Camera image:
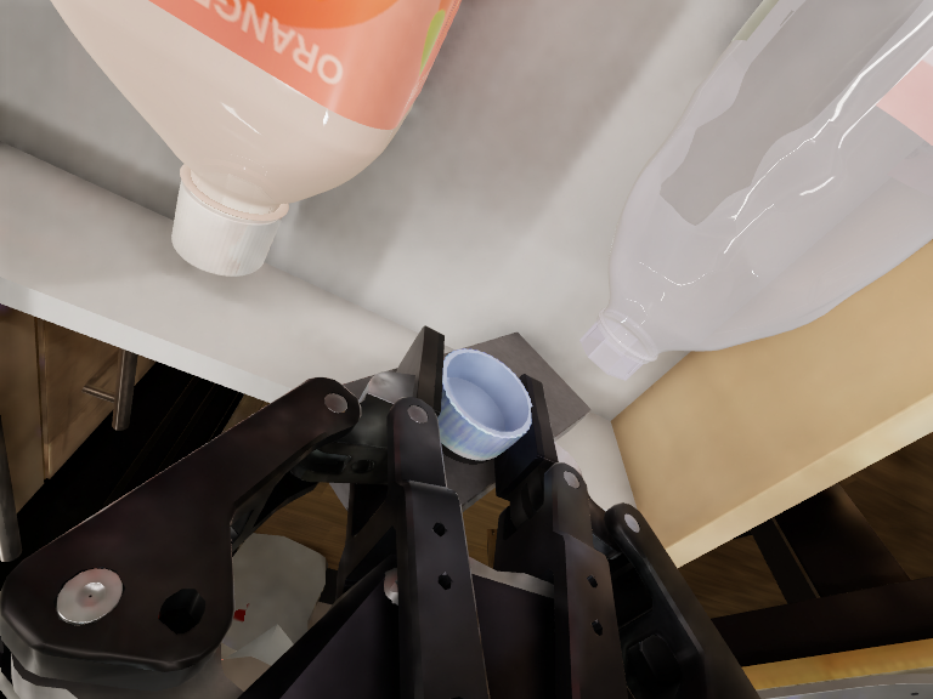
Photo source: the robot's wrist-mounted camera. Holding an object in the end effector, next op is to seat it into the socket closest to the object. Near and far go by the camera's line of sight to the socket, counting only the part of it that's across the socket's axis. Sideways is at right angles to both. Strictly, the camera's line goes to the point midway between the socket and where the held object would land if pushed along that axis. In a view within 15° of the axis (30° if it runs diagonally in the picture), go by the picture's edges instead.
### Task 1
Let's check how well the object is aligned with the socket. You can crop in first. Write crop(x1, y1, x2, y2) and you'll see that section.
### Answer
crop(340, 350, 560, 570)
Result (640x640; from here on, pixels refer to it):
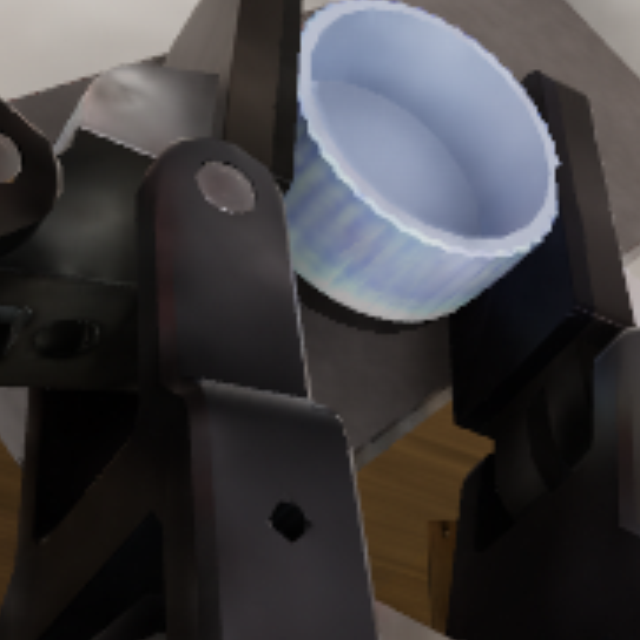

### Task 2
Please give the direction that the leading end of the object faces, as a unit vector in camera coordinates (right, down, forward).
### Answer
[-0.51, 0.64, 0.58]

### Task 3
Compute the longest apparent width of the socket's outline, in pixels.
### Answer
276 px

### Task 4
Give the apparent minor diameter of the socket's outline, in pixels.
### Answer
183 px

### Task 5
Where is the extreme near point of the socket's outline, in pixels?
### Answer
[281, 289]

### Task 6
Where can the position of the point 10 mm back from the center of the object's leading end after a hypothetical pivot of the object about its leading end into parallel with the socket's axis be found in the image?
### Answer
[408, 135]

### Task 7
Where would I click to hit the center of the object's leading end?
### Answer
[362, 192]

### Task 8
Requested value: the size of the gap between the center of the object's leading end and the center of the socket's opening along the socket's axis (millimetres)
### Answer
16 mm

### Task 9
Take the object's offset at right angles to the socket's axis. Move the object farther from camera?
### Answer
Yes

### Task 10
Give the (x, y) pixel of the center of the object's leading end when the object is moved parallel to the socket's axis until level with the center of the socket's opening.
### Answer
[295, 274]

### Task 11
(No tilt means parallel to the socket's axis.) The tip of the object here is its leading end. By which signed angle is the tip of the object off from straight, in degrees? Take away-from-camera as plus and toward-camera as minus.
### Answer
+2°

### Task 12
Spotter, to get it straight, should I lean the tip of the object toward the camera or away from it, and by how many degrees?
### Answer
Toward the camera, 2°

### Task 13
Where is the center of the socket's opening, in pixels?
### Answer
[345, 211]

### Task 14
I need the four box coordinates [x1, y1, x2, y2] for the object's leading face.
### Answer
[228, 75, 484, 326]

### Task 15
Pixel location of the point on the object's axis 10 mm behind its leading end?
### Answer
[410, 139]

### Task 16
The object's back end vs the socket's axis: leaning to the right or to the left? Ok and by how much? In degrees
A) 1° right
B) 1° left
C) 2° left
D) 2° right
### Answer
D
